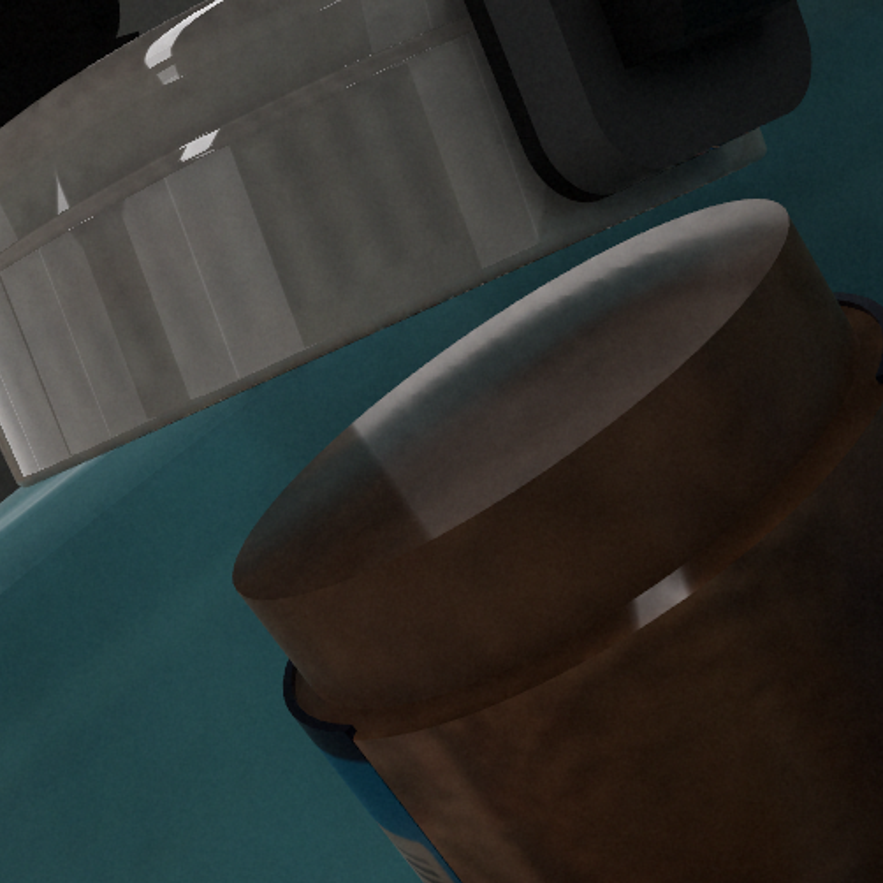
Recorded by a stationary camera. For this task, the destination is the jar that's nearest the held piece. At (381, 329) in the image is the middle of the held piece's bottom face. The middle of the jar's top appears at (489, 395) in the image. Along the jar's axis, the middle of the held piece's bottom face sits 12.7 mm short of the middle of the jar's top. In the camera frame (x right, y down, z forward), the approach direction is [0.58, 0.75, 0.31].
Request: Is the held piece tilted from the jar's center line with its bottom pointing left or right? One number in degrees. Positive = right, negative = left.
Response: -12
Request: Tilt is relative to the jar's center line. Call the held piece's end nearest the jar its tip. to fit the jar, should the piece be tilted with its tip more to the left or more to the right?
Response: right
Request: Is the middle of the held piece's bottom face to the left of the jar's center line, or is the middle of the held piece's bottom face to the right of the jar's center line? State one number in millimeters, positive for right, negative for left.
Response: -5
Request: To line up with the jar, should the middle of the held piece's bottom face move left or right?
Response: right
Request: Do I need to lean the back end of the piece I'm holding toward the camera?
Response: Yes.
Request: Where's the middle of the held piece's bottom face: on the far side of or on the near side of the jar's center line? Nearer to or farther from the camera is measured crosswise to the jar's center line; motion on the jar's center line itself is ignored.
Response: near side
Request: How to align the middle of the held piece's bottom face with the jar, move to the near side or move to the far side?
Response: far side
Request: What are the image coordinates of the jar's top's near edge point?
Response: (547, 470)
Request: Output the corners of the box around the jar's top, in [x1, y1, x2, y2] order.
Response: [232, 199, 792, 599]
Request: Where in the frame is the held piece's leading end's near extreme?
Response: (388, 325)
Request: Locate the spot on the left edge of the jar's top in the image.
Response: (228, 576)
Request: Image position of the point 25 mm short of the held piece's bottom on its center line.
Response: (267, 56)
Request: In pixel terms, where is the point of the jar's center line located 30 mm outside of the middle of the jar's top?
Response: (309, 125)
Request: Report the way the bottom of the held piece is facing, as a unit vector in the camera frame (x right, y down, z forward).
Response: [0.40, 0.90, 0.19]
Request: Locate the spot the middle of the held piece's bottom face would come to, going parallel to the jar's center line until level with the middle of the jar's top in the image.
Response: (458, 443)
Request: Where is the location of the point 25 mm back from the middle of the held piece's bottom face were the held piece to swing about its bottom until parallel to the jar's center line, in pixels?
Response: (213, 83)
